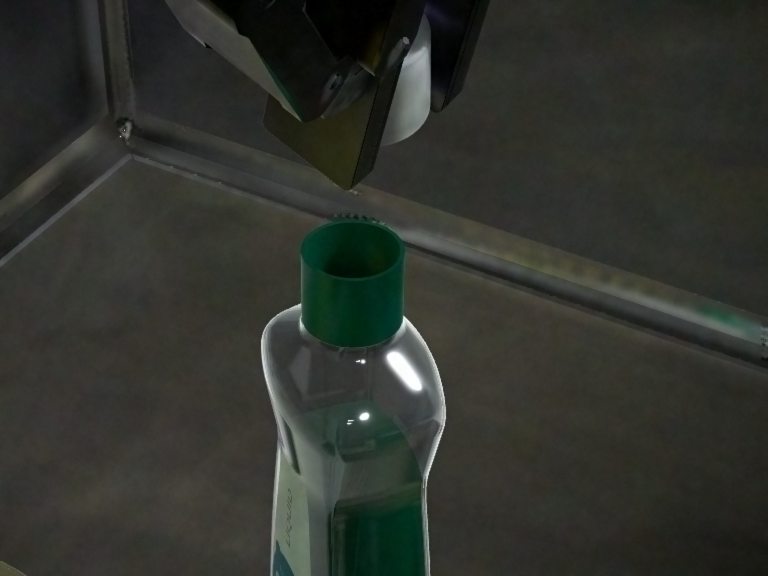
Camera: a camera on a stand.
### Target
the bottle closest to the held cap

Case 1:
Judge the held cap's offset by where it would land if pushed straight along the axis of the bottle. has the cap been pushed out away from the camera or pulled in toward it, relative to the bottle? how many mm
pushed out away from the camera, 1.7 mm
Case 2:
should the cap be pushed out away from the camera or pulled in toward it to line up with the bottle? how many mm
pulled in toward the camera, 1.7 mm
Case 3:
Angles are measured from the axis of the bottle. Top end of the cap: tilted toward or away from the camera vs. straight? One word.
toward
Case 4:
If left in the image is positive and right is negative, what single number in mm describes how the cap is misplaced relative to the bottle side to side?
-2.6 mm
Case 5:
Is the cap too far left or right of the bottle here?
right
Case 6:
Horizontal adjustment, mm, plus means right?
-2.6 mm
